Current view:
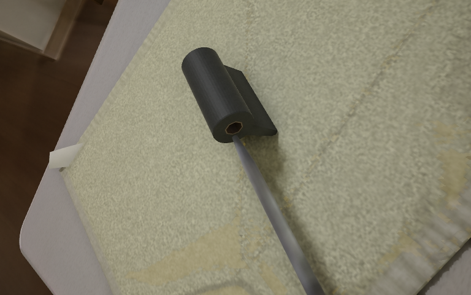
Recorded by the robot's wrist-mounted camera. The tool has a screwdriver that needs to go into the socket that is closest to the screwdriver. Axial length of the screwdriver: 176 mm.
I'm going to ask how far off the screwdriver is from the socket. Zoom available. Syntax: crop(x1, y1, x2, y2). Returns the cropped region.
crop(180, 100, 280, 200)
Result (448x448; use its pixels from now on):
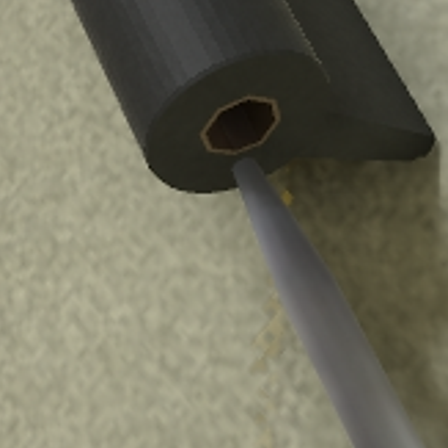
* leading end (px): (242, 163)

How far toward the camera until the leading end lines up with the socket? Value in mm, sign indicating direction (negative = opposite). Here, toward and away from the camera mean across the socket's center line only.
4

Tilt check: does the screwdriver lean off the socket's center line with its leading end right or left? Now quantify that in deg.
0°

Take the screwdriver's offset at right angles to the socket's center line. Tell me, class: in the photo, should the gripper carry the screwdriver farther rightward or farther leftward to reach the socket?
It should carry it farther rightward.

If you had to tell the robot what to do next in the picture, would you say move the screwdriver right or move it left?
I'd say move it right.
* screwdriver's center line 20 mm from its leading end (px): (316, 310)
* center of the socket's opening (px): (240, 126)
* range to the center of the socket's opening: 18.1 cm
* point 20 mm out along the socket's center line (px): (315, 271)
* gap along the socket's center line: 2 mm
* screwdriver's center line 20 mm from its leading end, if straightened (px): (316, 308)
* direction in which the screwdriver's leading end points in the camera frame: [-0.37, -0.75, 0.55]
